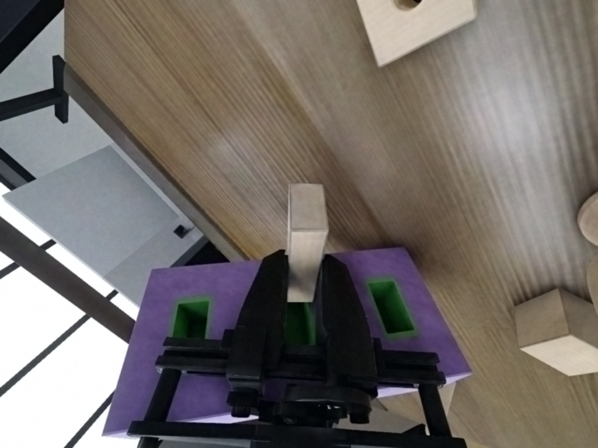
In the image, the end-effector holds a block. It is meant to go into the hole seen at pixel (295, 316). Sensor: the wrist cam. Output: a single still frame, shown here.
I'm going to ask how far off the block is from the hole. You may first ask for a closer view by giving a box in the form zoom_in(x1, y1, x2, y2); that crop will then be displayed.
zoom_in(170, 160, 390, 380)
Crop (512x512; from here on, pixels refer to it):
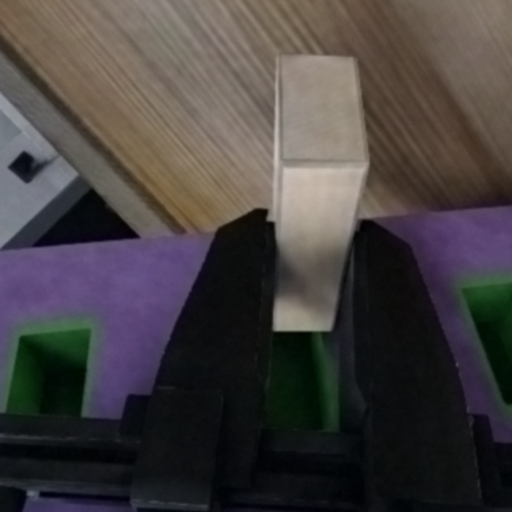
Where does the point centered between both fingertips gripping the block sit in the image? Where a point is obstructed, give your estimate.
(311, 248)
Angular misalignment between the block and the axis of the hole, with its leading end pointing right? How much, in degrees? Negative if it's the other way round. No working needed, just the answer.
0
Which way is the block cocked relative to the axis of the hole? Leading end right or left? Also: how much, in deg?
0°
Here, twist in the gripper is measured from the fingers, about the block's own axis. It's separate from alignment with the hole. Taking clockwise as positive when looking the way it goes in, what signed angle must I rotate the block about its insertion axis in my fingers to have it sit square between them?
4°
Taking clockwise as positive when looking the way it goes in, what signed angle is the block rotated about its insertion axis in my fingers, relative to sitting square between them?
-4°
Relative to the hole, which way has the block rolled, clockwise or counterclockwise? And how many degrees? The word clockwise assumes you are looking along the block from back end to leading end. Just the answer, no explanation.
Clockwise, 7°
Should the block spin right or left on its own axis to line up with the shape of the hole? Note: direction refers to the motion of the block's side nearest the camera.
Right
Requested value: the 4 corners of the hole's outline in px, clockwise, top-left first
(251, 310), (315, 303), (338, 428), (263, 438)
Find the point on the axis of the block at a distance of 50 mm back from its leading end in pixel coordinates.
(316, 145)
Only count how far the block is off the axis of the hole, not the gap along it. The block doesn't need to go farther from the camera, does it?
No, it doesn't.
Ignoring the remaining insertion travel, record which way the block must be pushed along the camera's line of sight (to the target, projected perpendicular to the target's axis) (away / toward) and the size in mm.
Toward, 21 mm
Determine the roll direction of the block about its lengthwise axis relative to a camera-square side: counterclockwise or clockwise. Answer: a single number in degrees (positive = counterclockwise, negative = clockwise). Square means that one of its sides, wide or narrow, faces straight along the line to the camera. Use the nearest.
7
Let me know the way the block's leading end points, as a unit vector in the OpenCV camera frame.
[-0.06, 0.68, 0.73]
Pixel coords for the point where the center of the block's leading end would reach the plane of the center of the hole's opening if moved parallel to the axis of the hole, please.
(300, 286)
